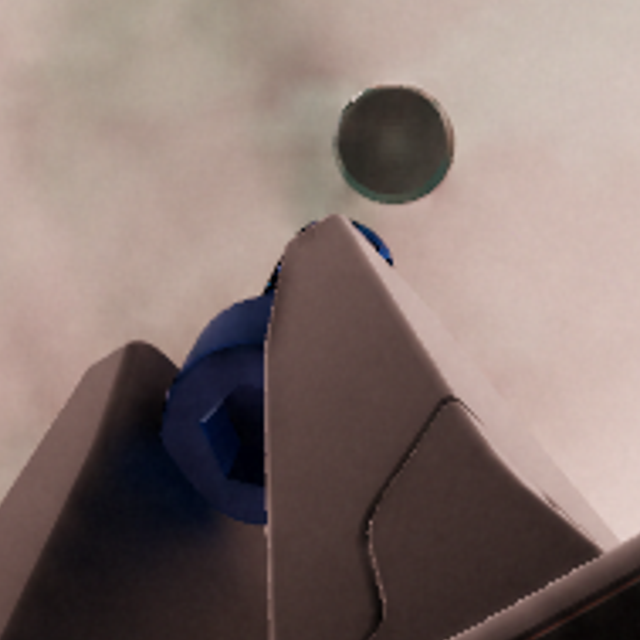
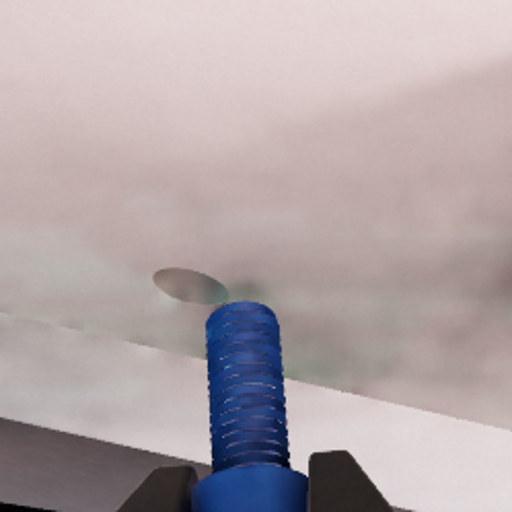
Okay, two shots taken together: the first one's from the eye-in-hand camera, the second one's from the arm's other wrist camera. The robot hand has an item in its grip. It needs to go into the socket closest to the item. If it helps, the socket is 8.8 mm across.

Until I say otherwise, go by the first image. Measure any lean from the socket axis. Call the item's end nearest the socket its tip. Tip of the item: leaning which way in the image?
Right
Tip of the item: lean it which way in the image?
Left
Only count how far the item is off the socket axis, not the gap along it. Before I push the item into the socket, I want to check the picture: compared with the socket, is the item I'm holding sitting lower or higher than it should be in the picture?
lower
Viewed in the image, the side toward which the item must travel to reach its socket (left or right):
Right
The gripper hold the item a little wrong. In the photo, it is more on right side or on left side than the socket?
Left side
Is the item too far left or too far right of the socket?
left
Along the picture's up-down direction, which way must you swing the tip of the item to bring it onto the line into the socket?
Downward
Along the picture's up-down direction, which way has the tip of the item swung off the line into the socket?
Upward
